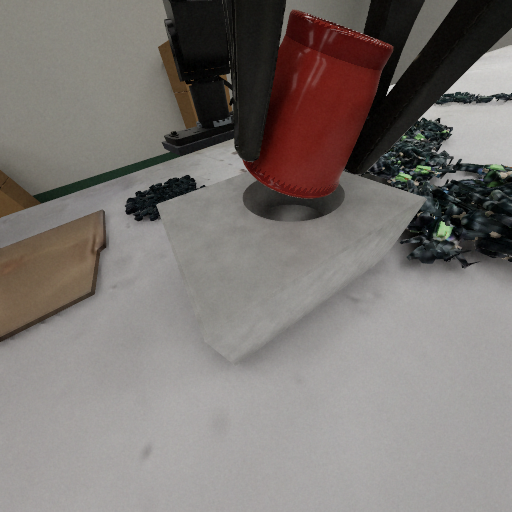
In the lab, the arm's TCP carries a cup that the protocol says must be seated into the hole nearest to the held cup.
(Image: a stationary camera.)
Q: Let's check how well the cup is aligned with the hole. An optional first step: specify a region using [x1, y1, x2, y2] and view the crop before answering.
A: [150, 0, 450, 300]
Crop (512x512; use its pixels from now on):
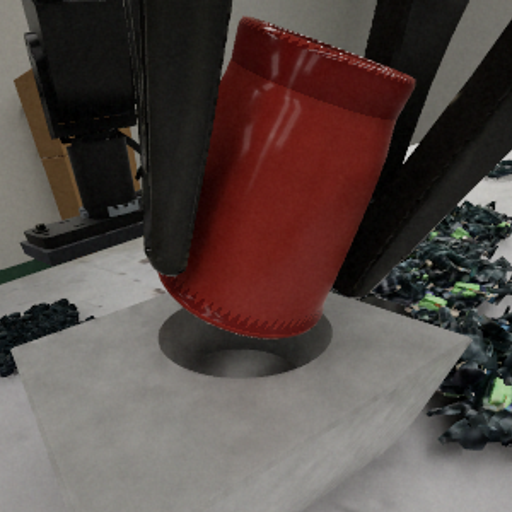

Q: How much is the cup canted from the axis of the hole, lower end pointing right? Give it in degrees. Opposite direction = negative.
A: -19

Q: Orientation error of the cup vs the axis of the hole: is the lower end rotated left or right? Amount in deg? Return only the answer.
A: left, 19°

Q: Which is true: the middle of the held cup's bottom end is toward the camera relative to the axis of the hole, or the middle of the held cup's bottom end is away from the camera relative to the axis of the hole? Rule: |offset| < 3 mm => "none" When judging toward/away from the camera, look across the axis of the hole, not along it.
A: none

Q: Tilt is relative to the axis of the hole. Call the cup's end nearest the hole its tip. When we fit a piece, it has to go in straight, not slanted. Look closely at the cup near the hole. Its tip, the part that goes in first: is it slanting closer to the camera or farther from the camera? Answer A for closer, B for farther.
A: B

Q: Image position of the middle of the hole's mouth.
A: (240, 327)

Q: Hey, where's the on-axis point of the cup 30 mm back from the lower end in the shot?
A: (321, 69)

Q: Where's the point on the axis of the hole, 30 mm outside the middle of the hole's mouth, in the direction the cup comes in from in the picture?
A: (248, 163)

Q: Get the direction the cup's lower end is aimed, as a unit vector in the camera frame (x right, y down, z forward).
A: [-0.19, 0.51, 0.84]

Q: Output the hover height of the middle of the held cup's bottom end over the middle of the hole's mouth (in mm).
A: 11 mm

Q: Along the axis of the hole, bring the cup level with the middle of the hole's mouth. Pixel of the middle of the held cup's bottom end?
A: (238, 326)

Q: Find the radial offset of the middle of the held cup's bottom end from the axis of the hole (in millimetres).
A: 1 mm
